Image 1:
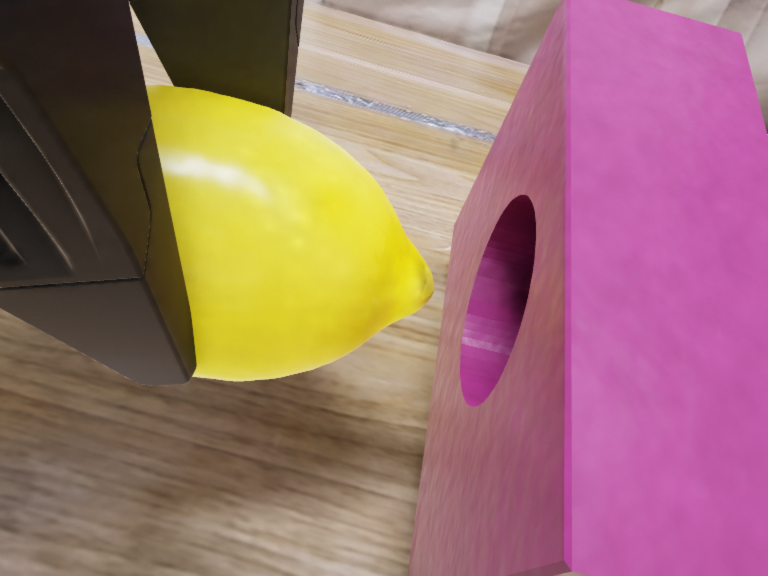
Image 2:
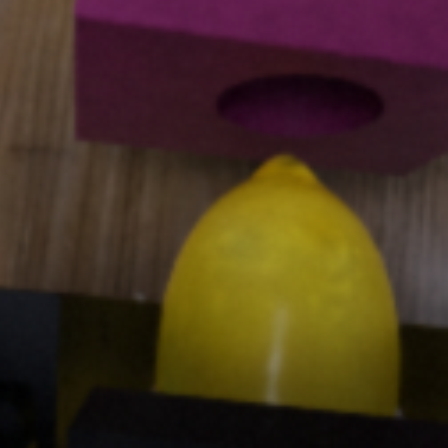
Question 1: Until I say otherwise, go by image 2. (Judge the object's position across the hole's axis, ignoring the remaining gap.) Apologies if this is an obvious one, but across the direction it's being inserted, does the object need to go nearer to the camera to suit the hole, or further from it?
nearer
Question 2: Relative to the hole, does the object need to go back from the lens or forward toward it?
Forward toward the lens, 4.0 mm.
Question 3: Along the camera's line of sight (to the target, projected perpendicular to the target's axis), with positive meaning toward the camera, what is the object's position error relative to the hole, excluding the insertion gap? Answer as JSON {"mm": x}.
{"mm": -4.0}
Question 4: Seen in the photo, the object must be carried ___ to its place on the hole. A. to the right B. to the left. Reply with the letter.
A
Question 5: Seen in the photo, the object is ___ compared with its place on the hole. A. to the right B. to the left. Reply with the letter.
B
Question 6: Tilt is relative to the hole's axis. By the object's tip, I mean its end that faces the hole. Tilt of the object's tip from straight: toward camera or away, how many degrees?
Toward, 1.7°
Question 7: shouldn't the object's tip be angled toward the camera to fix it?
no
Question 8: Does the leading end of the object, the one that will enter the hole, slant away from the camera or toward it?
toward
